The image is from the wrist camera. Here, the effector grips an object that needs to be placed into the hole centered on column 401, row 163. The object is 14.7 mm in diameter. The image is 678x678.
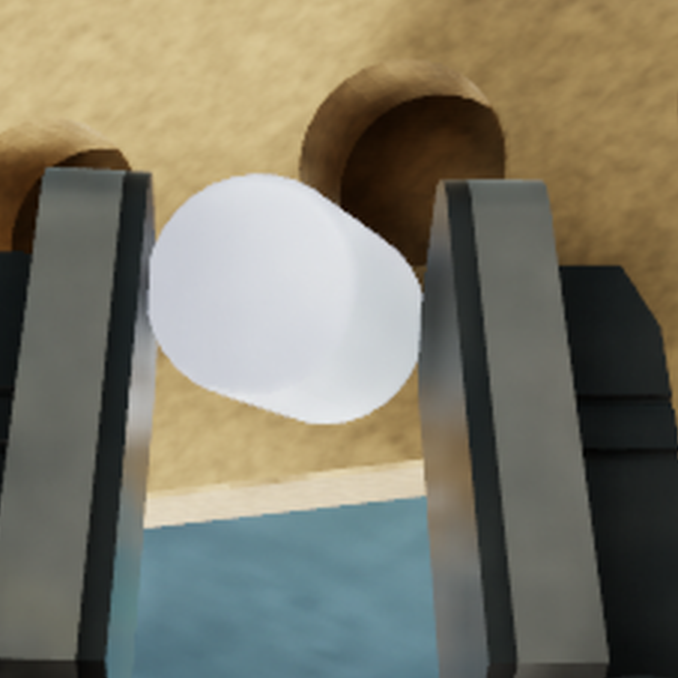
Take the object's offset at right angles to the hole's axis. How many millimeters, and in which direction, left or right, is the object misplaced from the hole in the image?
3.6 mm, left
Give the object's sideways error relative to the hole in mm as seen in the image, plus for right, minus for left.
-3.6 mm
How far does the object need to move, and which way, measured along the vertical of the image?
13.4 mm toward the top
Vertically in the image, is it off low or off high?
Low
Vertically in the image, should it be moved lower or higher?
Higher
